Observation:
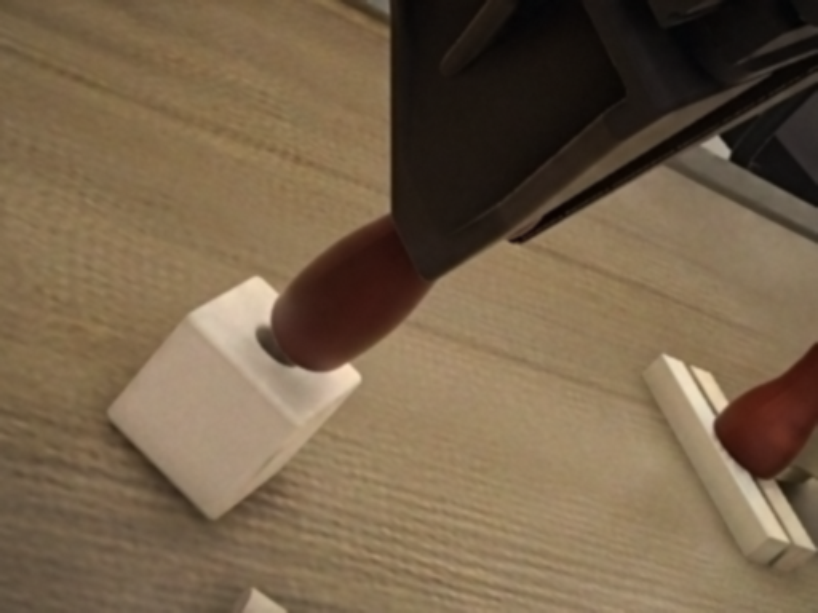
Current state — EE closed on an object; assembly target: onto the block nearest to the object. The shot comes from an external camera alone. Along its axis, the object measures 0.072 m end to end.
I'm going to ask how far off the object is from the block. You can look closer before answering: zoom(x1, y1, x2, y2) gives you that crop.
zoom(10, 100, 500, 590)
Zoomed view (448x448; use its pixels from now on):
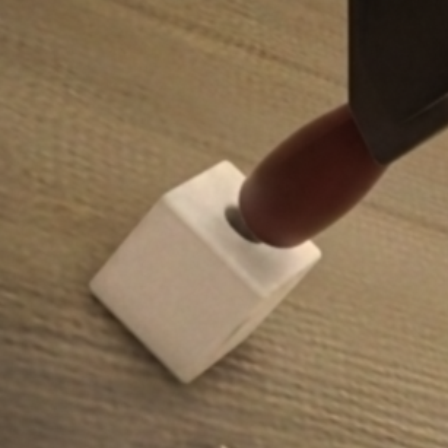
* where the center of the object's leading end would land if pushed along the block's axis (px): [254, 233]
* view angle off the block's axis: 61.8°
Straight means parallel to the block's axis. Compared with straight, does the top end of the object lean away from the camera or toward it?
toward
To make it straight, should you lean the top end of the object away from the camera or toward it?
away
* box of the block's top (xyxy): [162, 156, 325, 297]
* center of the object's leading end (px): [275, 209]
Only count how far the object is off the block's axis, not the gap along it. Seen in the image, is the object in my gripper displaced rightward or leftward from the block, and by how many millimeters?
Rightward, 2.3 mm
